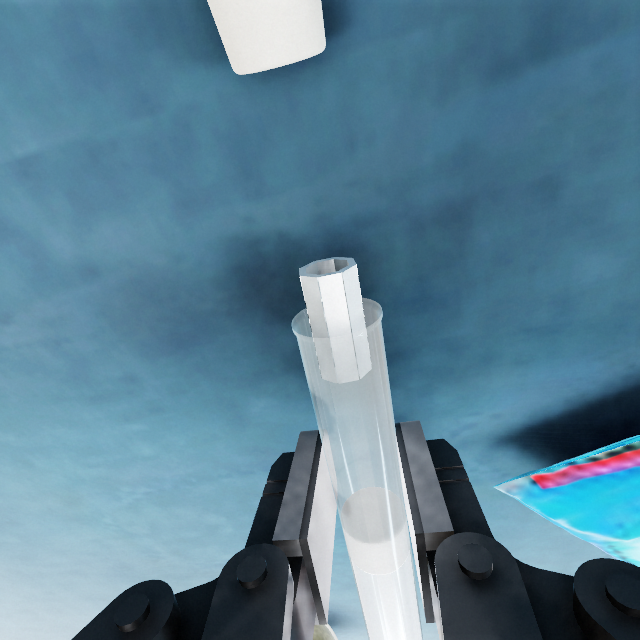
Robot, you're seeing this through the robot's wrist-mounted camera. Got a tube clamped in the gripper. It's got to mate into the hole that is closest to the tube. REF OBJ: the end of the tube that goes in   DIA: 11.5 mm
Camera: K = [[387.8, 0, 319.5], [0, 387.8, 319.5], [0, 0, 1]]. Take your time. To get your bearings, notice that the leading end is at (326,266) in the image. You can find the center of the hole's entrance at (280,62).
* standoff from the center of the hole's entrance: 35.0 mm
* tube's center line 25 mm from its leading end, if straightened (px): (347,353)
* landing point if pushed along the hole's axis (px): (278,64)
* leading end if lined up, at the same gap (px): (326,257)
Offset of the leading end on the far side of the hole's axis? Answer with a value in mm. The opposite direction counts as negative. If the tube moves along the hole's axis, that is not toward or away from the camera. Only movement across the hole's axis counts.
-3.7
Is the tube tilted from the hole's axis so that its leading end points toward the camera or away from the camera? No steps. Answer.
away
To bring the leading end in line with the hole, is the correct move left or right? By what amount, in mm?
0.3 mm right
